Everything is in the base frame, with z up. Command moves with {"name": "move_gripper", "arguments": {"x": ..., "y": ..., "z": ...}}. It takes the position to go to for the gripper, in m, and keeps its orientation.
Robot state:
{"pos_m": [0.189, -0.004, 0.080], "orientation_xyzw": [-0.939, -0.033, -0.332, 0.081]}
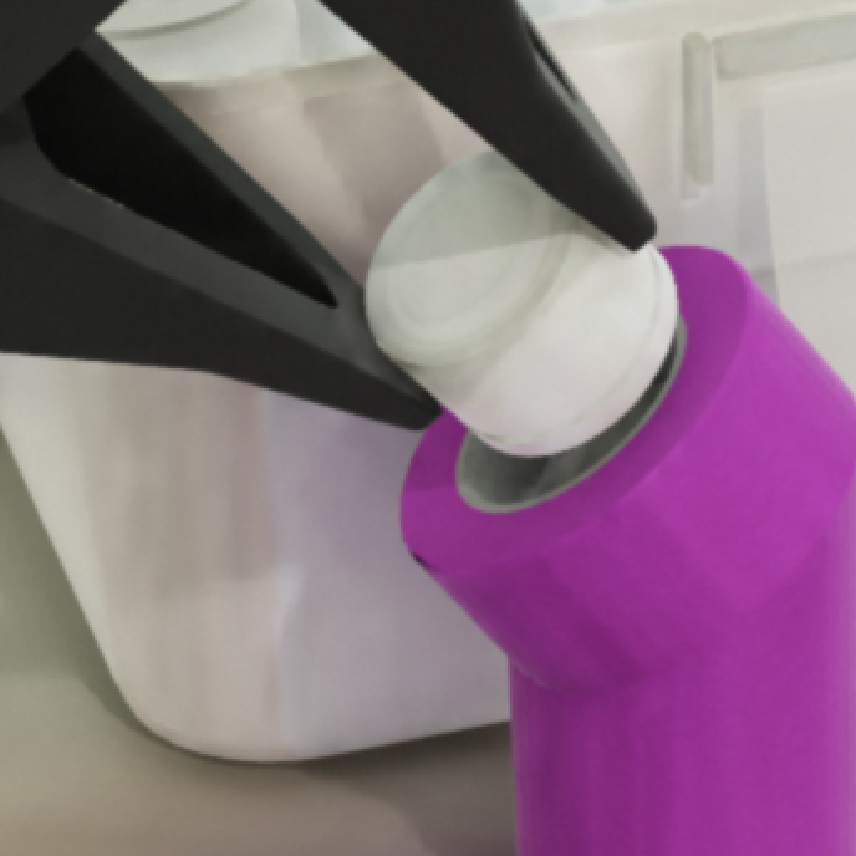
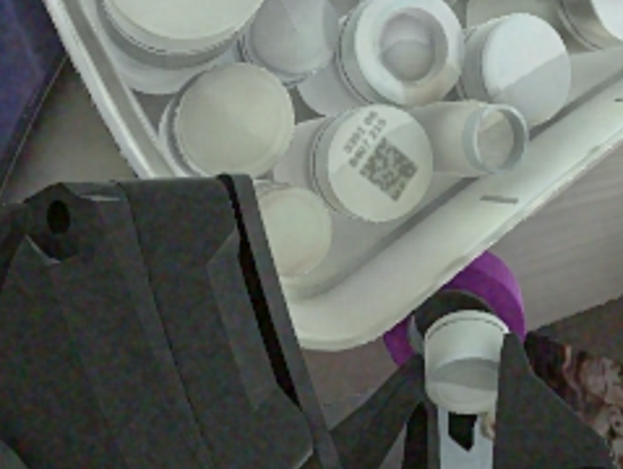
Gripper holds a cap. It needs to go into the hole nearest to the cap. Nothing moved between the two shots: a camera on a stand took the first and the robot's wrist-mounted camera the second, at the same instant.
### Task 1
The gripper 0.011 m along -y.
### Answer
{"name": "move_gripper", "arguments": {"x": 0.189, "y": -0.015, "z": 0.080}}
